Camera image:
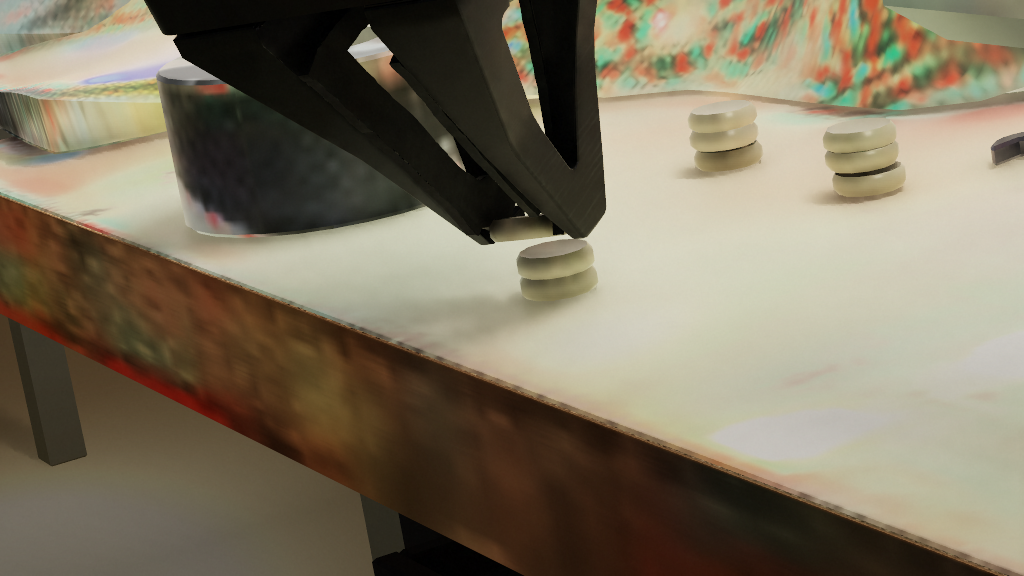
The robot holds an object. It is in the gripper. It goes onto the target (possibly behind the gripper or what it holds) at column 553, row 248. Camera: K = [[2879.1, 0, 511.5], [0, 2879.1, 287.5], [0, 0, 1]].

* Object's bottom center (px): (531, 238)
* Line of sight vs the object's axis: 88°
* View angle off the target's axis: 77°
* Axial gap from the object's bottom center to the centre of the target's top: 4 mm
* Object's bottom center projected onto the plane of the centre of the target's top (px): (534, 258)
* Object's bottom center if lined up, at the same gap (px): (550, 228)
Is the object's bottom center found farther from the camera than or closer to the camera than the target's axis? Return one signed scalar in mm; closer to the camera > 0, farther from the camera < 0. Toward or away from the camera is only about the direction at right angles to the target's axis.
6
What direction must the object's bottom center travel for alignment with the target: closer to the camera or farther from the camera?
Farther
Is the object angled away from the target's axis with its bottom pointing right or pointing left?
Left
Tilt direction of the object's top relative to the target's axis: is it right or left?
Right
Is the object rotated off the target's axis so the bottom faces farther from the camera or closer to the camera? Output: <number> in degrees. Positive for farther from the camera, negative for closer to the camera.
-11
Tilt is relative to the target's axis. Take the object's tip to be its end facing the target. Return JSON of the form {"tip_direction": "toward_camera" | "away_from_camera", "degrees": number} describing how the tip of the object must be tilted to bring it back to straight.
{"tip_direction": "away_from_camera", "degrees": 11}
